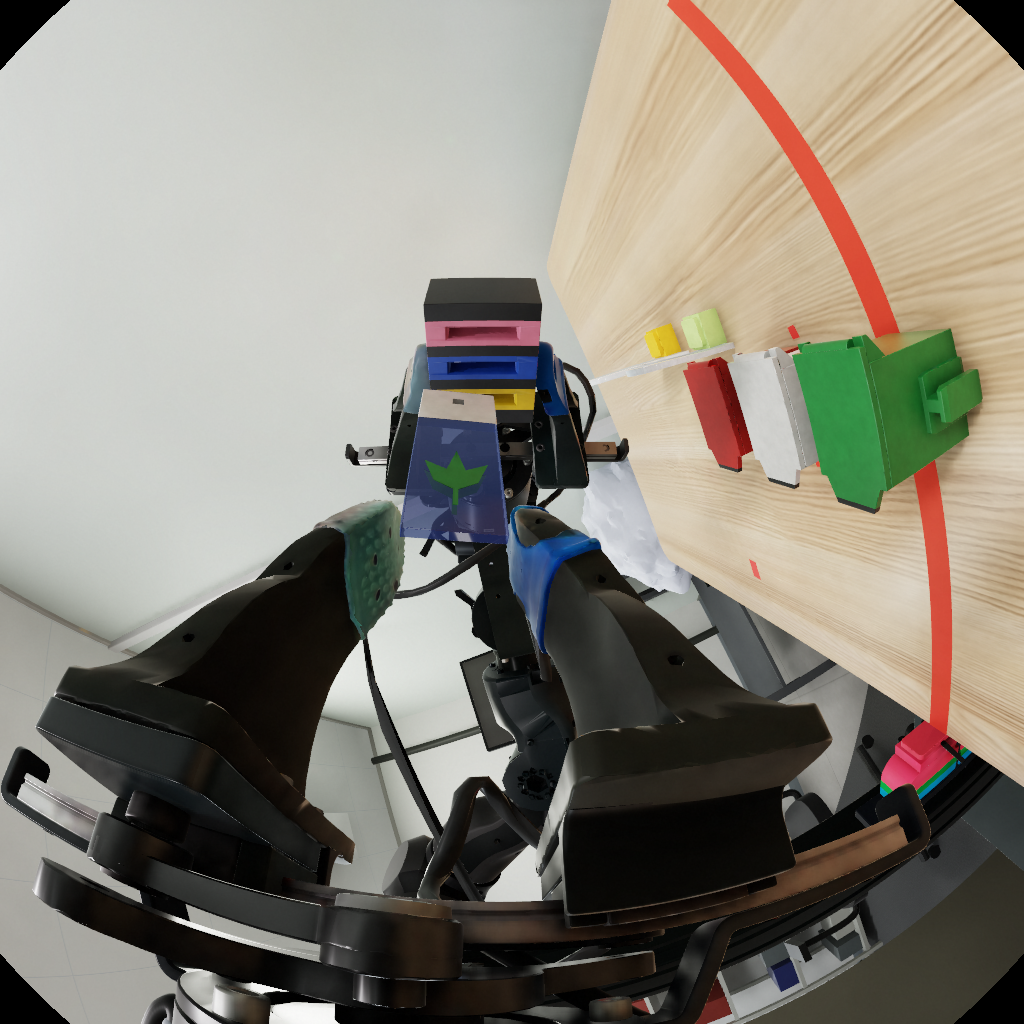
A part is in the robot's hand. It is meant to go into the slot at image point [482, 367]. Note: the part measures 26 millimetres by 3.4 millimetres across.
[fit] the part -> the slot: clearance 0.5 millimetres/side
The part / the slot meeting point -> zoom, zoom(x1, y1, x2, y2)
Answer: zoom(290, 310, 670, 690)
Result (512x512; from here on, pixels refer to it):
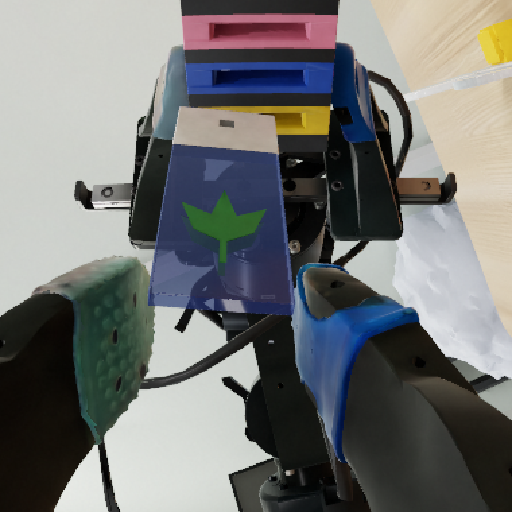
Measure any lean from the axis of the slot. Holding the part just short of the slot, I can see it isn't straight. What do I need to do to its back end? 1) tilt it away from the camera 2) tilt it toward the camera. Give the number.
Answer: 1
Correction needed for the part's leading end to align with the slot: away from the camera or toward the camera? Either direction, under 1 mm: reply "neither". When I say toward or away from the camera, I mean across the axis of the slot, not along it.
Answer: neither
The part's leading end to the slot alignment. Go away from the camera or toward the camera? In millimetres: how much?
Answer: Away, 0.1 mm
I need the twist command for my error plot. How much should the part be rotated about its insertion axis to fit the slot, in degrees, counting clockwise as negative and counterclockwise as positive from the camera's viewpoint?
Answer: 8°
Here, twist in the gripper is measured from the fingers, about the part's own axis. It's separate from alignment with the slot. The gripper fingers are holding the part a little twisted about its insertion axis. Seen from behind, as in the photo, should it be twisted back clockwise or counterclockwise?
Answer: Counterclockwise
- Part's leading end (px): (226, 115)
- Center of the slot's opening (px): (259, 77)
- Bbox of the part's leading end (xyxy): [178, 105, 274, 126]
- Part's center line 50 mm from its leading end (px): (223, 219)
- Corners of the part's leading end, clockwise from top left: (179, 105), (274, 115), (272, 126), (178, 117)
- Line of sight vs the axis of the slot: 32 deg
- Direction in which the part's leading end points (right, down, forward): [-0.08, -0.64, 0.77]
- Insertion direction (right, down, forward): [-0.04, -0.76, 0.64]
